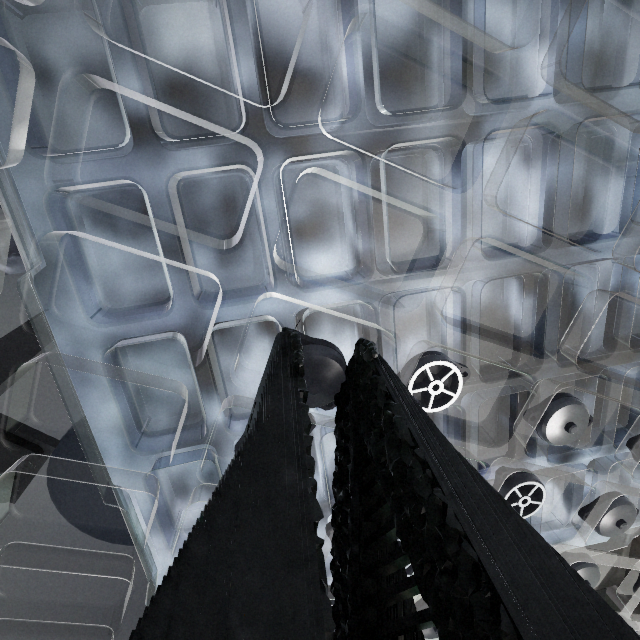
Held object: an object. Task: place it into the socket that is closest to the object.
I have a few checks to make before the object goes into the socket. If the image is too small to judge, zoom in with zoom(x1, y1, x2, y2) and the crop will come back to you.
zoom(170, 180, 520, 530)
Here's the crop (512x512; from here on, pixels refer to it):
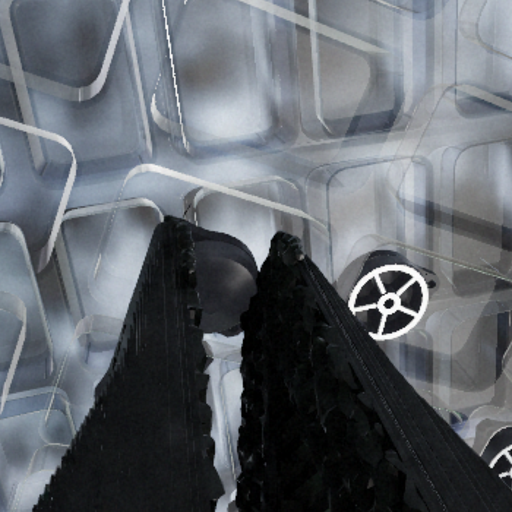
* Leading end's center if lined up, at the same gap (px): (220, 272)
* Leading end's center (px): (204, 276)
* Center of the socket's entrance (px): (216, 262)
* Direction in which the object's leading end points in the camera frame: [-0.14, -0.49, 0.86]
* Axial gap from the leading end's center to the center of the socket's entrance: 4.5 mm
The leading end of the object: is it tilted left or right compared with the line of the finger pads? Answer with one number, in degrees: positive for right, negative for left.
-1
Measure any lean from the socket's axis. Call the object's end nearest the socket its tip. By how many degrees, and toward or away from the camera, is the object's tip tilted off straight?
9 degrees, toward the camera.
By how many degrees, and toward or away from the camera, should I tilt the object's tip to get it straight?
9 degrees, away from the camera.
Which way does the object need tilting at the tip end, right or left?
Left
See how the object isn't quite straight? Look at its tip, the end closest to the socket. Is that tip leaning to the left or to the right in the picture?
Right
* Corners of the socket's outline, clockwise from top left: (129, 163), (342, 228), (289, 346), (85, 297)
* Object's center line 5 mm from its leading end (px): (207, 293)
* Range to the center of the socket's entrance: 11.1 cm
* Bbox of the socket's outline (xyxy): [85, 163, 342, 346]
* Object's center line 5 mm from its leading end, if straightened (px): (208, 289)
